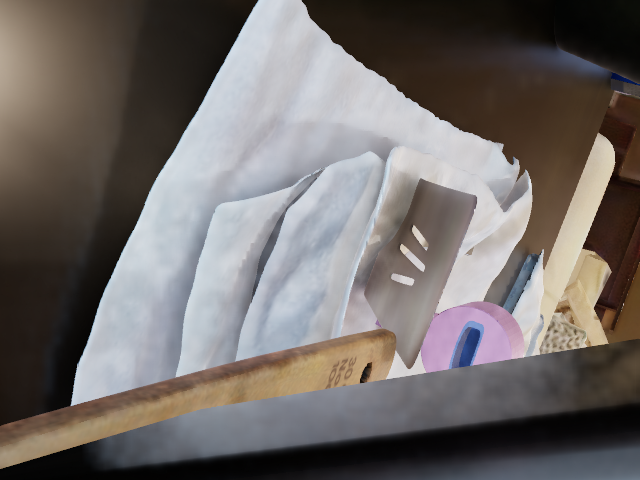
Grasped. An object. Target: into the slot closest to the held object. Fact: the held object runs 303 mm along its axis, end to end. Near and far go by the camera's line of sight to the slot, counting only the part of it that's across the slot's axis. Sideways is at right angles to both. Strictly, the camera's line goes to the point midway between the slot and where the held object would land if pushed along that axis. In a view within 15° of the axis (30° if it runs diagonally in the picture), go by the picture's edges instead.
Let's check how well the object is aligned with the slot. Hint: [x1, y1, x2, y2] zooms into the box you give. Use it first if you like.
[250, 170, 560, 480]
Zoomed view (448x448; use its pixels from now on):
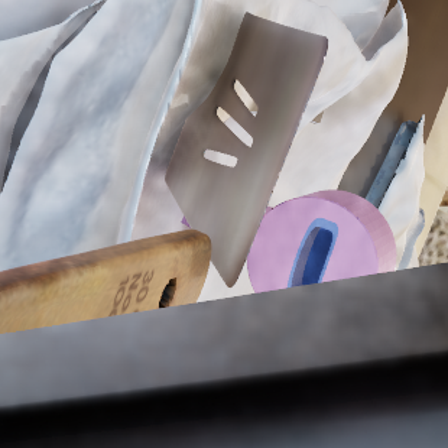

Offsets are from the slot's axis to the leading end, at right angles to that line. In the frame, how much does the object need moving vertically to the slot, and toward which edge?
9.4 mm, toward the bottom edge
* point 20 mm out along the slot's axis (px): (293,272)
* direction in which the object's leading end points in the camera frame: [0.44, 0.01, 0.90]
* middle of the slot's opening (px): (310,263)
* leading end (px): (191,276)
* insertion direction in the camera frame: [0.42, 0.00, 0.91]
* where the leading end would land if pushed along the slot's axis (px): (309,228)

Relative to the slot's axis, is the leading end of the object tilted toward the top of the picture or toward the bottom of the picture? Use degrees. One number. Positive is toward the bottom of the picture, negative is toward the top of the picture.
1
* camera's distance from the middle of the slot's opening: 33.9 cm
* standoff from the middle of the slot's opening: 102.6 mm

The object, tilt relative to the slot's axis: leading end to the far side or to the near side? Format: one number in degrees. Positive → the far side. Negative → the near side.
-1
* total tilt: 2°
